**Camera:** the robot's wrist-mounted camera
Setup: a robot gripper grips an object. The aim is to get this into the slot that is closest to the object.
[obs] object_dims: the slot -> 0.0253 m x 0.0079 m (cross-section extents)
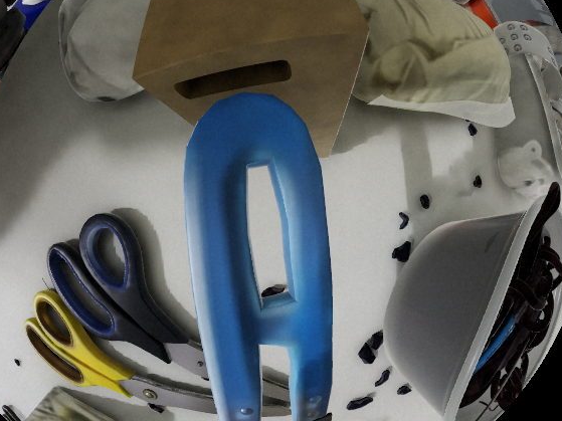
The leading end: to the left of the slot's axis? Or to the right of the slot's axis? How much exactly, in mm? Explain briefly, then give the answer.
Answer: Leading end at [246, 95], slot at [231, 80]
Gap along the axis ≈ 7.4 mm
Pushed straight in, it lands at [243, 62]
Its miss has a component of 13.1 px right
Scale that way ≈ 5.0 px/mm
Offset = 13.1 / 5.0 = 2.6 mm
Answer: Right, 2.6 mm
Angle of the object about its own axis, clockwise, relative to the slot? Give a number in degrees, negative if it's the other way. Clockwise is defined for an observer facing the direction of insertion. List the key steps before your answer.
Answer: Across its leading end, its midline runs from [215, 97] to [275, 94]
Matched to the slot, that would run from [217, 100] to [275, 90]
So it's rolled about 17° clockwise
Answer: 17
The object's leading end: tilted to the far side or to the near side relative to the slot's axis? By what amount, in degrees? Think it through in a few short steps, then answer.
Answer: If it were straight, the object would be seen about 60° from end-on
It's seen about 64° from end-on
Its back end leans 64 - 60 = 4° to the far side, so its leading end points to the near side
Answer: Near side, 4°
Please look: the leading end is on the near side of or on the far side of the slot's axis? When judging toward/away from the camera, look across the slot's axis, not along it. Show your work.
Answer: Leading end at [246, 95], slot at [231, 80]
Gap along the axis ≈ 7.4 mm
Pushed straight in, it lands at [243, 62]
Its miss has a component of 16.6 px to the near side
Scale that way ≈ 2.81 px/mm
Offset = 16.6 / 2.81 = 5.9 mm
Answer: Near side
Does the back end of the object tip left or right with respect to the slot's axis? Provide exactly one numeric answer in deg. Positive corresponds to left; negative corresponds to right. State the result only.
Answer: -1
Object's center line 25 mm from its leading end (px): [259, 241]
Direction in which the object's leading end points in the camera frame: [-0.09, -0.99, 0.10]
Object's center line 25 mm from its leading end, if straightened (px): [256, 242]
